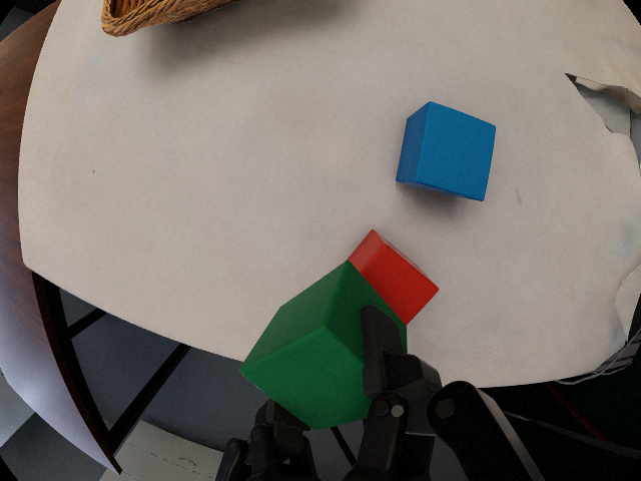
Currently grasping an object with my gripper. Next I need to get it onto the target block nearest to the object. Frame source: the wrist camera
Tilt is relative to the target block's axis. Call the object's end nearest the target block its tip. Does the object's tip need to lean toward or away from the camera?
It needs to lean away from the camera.

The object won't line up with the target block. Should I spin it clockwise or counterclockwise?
Spin it 10.9° counterclockwise.

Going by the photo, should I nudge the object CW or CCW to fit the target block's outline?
Nudge it 10.9° CCW.

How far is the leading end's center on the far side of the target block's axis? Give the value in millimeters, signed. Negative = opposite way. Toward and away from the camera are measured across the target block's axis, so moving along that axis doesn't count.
-9

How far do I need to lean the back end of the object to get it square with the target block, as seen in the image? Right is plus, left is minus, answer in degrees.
13.8°

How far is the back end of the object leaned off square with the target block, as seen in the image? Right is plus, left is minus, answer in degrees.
-13.8°

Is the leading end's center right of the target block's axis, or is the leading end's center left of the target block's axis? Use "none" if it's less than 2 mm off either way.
Left
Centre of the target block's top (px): [388, 298]
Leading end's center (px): [341, 317]
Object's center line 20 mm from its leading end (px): [334, 342]
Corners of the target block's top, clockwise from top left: [384, 243], [440, 289], [389, 343], [331, 305]
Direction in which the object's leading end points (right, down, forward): [0.24, -0.35, 0.90]
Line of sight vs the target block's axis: 28.3 degrees
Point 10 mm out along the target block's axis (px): [391, 305]
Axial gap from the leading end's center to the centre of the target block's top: 25 mm
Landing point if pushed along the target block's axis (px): [340, 297]
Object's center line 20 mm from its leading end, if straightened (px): [343, 338]
